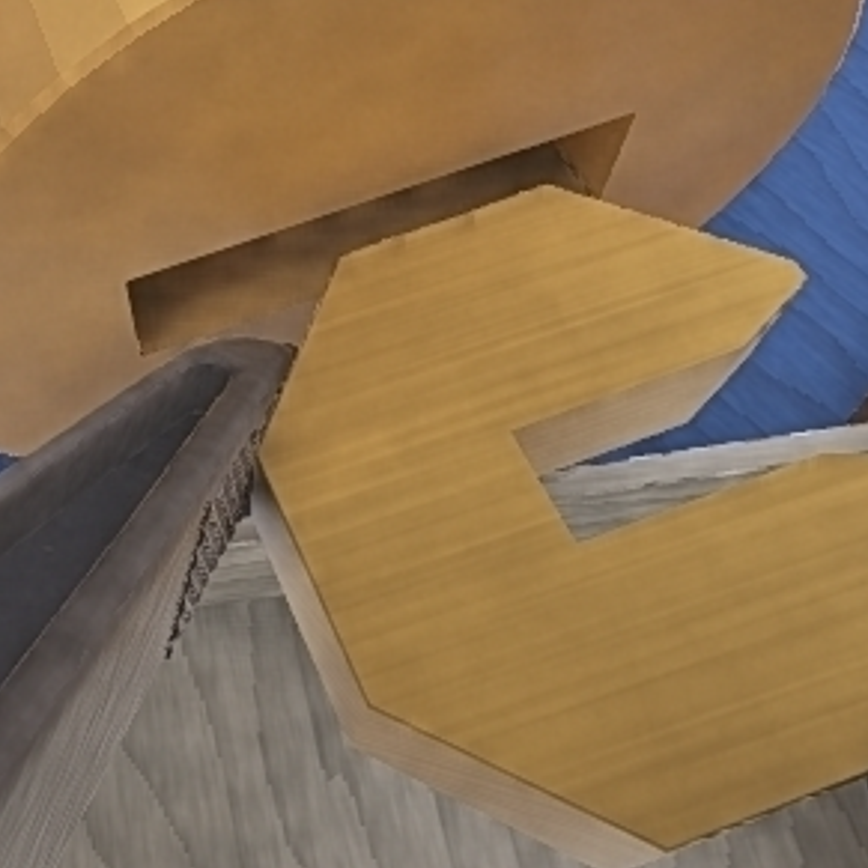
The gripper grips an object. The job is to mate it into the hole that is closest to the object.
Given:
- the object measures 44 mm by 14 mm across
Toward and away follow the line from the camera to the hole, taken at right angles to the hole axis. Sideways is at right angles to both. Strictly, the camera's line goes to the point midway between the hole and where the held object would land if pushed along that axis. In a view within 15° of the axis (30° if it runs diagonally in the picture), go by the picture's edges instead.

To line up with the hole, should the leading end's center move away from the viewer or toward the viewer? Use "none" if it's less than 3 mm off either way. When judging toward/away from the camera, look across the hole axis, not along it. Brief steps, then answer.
Leading end at (432, 261), hole at (376, 240)
Gap along the axis ≈ 4.4 mm
Pushed straight in, it lands at (409, 219)
Its miss has a component of 3.8 px toward the viewer
Scale that way ≈ 4.92 px/mm
Offset = 3.8 / 4.92 = 0.8 mm
So: none
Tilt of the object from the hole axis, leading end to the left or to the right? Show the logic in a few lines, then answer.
Leading end at (432, 261)
30 mm back along its center line: (639, 603)
If it were straight, that would be at (625, 609)
The difference has a component of 14.6 px to the right
At about 14.62 px/mm, that's 14.6 / 14.62 = 1.0 mm
Its tail end leans asin(1.0 / 30) = 2° that way, so its leading end points to the left
So: Left
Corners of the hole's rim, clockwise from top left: (125, 281), (637, 111), (597, 204), (140, 357)
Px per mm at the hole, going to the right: 11.6
